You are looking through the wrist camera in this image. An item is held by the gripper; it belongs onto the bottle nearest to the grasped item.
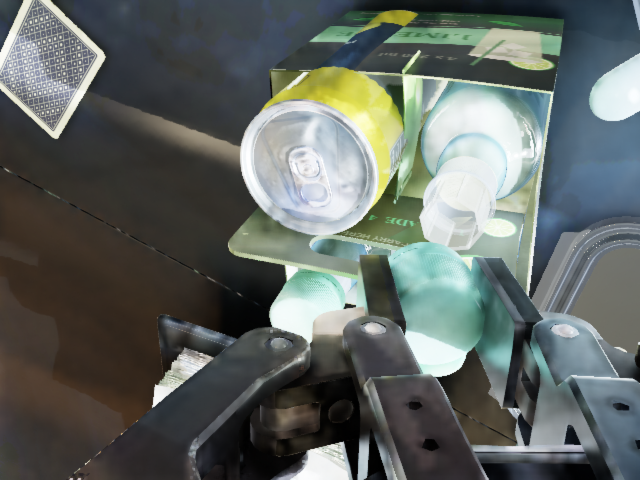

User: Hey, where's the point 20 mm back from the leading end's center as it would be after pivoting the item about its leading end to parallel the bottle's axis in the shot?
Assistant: (405, 327)
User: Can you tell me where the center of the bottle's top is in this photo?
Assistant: (451, 224)
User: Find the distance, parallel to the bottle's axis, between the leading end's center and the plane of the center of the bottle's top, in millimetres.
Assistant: 38 mm
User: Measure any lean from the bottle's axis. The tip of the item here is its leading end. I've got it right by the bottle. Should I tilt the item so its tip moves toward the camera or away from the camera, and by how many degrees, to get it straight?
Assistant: Tip toward the camera, 11°
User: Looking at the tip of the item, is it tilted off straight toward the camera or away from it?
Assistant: Away
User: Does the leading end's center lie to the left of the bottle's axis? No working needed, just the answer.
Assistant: yes
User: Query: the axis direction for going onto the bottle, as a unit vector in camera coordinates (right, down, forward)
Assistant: [0.34, -0.50, 0.80]
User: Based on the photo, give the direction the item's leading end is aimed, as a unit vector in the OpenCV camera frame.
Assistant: [-0.01, -0.42, 0.91]
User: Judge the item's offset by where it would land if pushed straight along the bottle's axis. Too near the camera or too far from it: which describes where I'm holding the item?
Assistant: Too near the camera.
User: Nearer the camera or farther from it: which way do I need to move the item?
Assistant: Farther from it.
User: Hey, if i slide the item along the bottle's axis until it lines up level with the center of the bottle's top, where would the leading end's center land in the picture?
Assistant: (448, 216)
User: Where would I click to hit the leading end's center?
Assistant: (422, 282)
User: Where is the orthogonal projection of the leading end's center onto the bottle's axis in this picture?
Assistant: (426, 291)
